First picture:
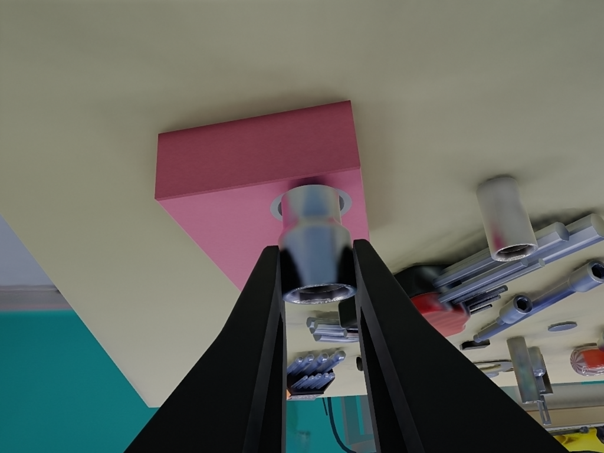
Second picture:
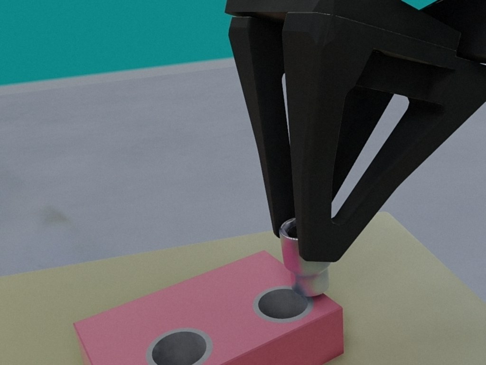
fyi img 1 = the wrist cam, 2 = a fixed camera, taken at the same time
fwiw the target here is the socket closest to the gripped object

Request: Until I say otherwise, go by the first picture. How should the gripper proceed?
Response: Tilt the gripped object's rear end 3.8° nearer to the camera, pivoting on its leading end. Shift the gripped object 11.9 mm further from the camera. Then slide it straight in.
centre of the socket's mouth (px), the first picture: (311, 206)
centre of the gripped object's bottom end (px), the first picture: (309, 197)
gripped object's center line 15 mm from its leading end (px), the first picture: (315, 254)
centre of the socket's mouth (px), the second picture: (282, 303)
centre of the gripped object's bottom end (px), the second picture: (310, 284)
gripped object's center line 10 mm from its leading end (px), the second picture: (307, 262)
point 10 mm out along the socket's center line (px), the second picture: (281, 279)
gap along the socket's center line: 3.6 mm
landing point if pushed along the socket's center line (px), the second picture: (310, 293)
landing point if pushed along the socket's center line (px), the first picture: (308, 184)
